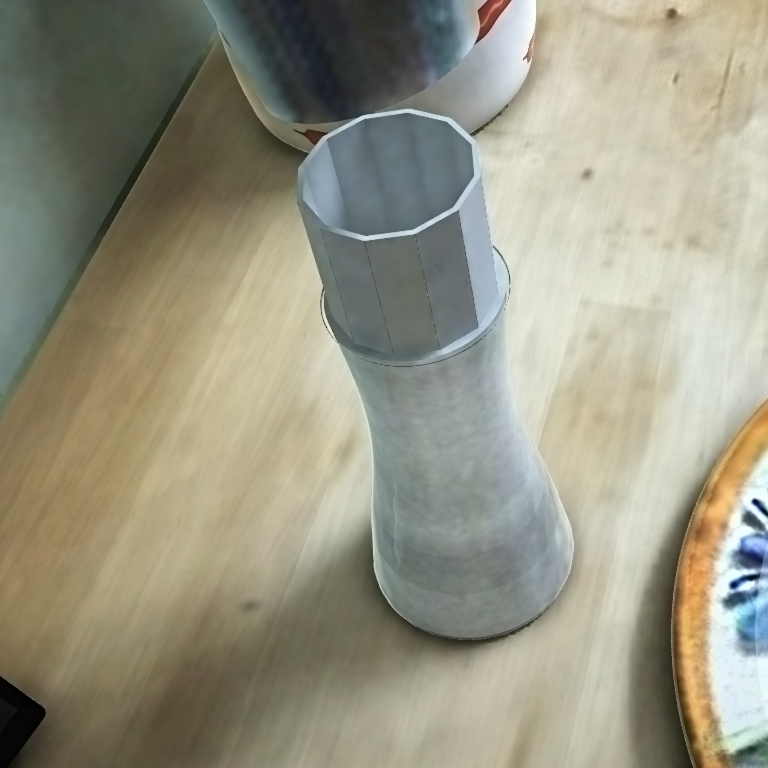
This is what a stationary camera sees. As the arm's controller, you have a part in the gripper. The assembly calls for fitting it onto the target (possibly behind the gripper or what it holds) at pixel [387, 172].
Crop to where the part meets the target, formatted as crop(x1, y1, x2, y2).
crop(240, 0, 600, 360)
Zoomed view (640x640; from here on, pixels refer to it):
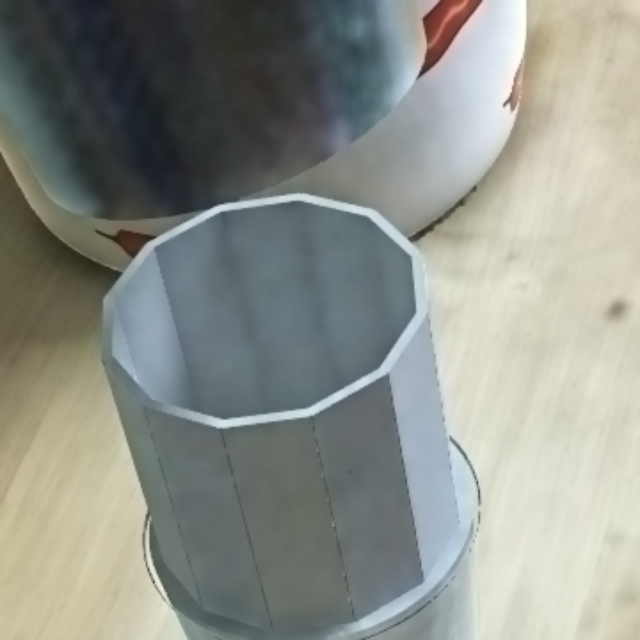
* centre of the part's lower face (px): [229, 104]
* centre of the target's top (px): [261, 305]
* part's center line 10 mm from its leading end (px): [200, 27]
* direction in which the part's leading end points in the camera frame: [0.33, 0.72, 0.61]
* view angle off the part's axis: 65.7 deg
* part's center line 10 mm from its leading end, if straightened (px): [214, 33]
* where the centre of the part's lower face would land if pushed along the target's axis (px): [270, 289]
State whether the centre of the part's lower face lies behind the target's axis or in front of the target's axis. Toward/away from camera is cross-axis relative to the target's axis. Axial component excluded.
behind
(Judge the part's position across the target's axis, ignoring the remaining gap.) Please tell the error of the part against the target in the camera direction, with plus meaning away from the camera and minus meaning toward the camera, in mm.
+2.7 mm
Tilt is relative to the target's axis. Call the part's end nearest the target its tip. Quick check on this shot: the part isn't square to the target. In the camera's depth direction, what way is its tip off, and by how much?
Toward the camera, 12.2°
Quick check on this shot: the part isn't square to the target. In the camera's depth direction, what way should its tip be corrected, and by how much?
Away from the camera, 12.2°
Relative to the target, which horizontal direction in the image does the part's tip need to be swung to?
Left
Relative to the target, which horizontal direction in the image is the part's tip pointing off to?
Right
